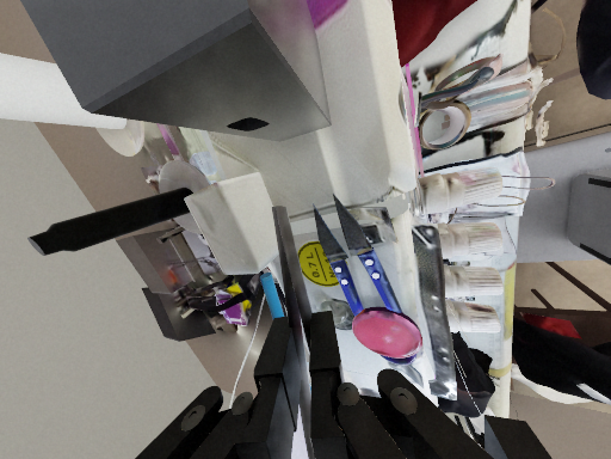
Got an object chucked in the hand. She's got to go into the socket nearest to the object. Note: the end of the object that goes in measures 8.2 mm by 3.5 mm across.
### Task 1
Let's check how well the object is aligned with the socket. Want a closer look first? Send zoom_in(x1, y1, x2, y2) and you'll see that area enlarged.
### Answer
zoom_in(110, 80, 350, 320)
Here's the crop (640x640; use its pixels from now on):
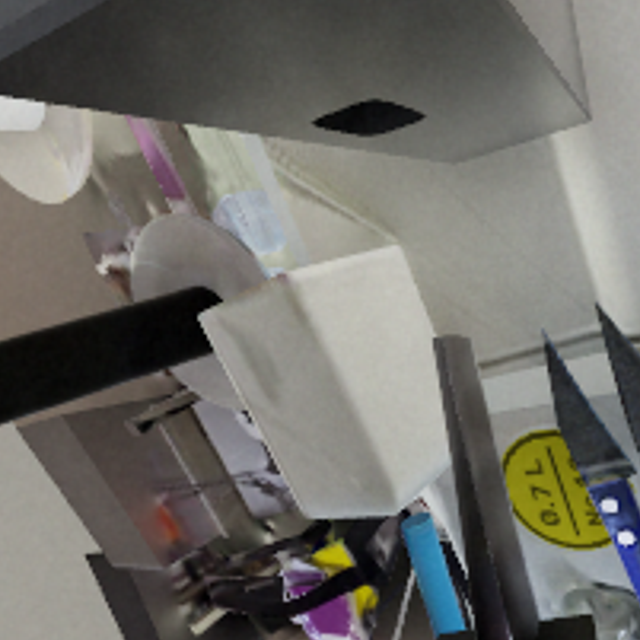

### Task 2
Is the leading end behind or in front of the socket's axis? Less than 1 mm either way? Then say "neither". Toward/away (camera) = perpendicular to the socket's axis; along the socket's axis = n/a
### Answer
Behind

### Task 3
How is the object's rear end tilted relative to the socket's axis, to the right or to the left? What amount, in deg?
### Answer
5.7° left

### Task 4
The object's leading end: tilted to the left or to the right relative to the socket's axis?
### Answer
Right

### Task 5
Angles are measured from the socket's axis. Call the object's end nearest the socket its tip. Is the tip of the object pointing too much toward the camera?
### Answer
No
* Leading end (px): [452, 338]
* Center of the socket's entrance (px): [372, 120]
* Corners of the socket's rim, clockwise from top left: [301, 124], [375, 96], [432, 116], [371, 138]
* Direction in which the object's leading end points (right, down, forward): [-0.19, -0.98, -0.02]
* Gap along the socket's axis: 0.025 m
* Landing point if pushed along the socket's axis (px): [388, 121]
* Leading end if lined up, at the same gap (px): [441, 344]
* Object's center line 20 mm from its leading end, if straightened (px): [493, 475]
